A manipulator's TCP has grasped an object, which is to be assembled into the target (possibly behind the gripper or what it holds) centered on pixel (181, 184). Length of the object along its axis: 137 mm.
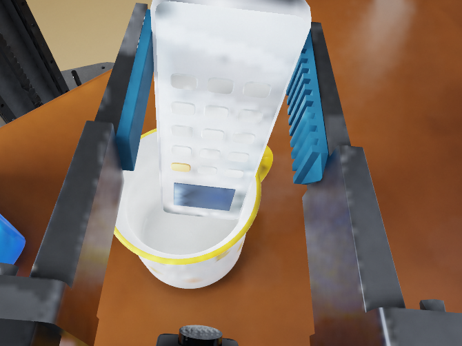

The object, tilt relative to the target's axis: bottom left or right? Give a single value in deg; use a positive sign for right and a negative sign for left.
-6
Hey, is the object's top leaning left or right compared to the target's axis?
Right
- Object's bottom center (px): [200, 208]
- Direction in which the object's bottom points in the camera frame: [-0.07, 0.56, 0.82]
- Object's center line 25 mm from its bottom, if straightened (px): [198, 187]
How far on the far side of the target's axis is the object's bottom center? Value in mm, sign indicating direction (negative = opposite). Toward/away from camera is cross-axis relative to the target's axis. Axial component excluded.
-27
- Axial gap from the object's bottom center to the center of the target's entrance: 16 mm
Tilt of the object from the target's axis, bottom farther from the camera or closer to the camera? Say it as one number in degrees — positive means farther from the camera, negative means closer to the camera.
1
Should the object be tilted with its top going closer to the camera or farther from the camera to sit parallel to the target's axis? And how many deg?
1° farther
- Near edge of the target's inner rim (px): [191, 257]
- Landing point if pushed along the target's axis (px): [202, 219]
